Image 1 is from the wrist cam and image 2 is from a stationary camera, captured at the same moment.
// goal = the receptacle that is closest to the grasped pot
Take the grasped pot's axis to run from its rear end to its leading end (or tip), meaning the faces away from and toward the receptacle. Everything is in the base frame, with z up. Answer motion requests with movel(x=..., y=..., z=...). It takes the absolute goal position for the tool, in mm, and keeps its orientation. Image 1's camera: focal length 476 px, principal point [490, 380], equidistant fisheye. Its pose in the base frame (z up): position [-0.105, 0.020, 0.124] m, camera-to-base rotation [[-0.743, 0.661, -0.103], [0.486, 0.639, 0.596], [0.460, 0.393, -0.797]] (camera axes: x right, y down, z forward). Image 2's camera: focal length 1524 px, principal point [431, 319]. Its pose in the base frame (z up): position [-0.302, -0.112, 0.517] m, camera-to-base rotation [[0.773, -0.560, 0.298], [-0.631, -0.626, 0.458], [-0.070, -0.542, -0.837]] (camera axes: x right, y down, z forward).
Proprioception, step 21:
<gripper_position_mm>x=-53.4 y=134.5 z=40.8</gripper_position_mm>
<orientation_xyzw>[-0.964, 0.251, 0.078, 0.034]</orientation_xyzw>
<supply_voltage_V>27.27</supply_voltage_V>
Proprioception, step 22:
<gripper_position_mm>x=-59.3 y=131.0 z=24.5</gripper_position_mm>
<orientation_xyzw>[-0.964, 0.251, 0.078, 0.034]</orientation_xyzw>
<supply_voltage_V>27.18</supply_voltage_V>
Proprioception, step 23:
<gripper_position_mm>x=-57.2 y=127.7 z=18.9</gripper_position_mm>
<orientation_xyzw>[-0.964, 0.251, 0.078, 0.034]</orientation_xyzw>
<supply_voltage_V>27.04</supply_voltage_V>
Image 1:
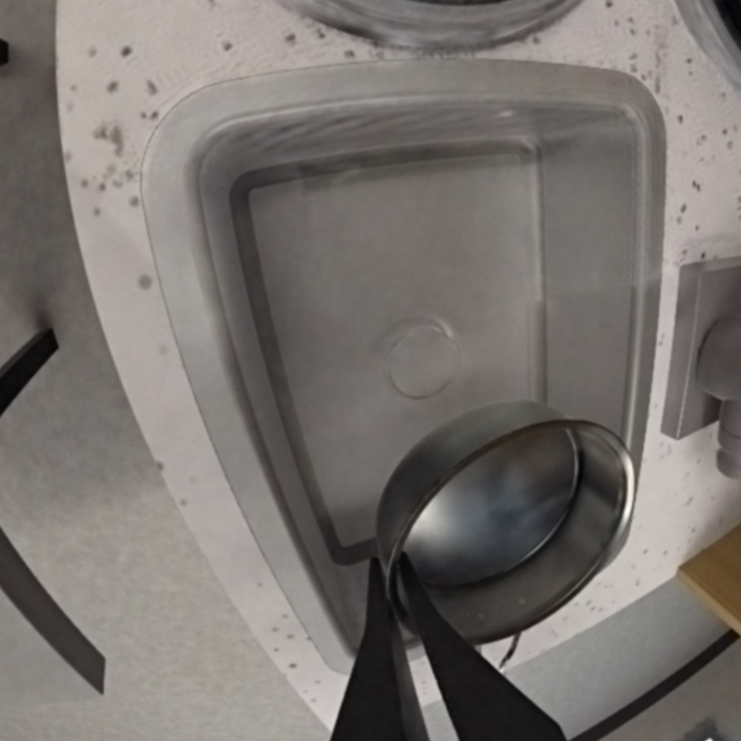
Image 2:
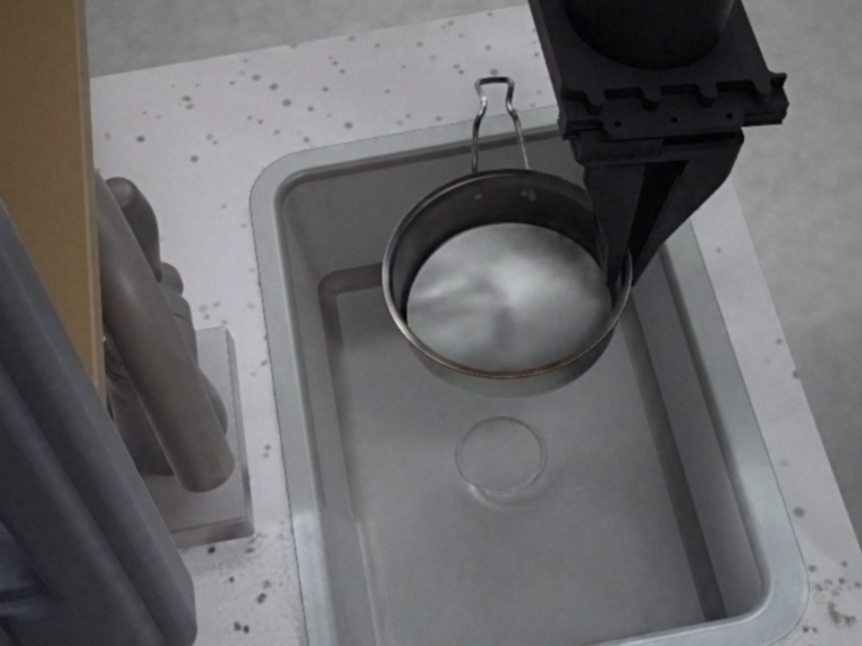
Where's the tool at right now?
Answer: x=-57.2 y=127.7 z=18.9
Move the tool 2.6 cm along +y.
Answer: movel(x=-57.2, y=153.7, z=18.9)
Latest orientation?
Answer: [-0.964, 0.251, 0.078, 0.034]
